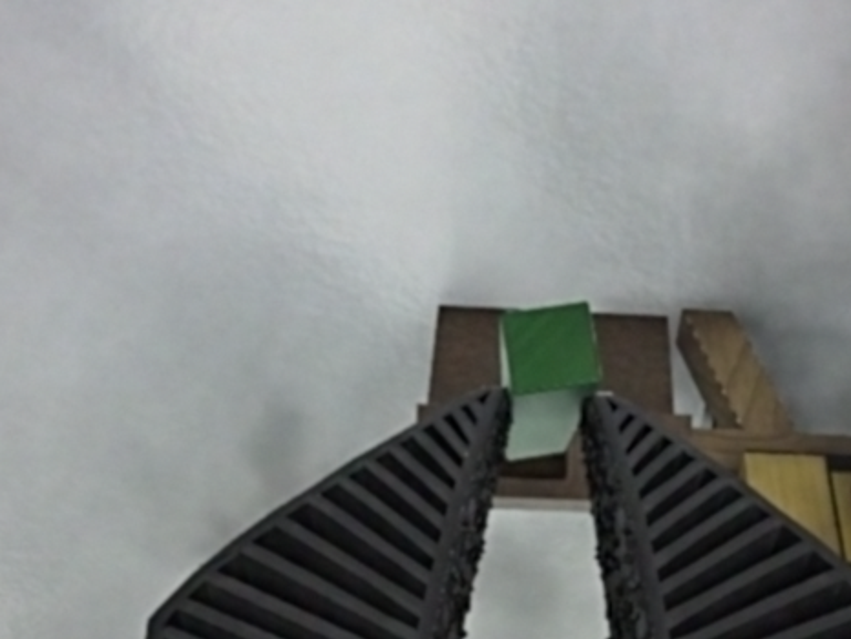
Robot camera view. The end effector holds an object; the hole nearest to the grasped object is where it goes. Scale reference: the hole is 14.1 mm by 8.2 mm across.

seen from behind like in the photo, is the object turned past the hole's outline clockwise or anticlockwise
anticlockwise

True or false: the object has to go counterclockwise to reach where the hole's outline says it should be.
False.

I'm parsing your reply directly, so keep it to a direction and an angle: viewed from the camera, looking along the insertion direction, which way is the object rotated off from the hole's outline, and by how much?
counterclockwise 11.1°

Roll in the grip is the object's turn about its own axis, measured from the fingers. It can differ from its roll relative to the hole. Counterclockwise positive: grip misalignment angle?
+11.6°

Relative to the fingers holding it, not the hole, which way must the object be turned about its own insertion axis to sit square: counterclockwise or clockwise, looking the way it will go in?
Clockwise

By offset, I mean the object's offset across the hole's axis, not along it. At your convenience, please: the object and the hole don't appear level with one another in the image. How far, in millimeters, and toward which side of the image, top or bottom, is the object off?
Toward the bottom, 2.3 mm

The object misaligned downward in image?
Yes
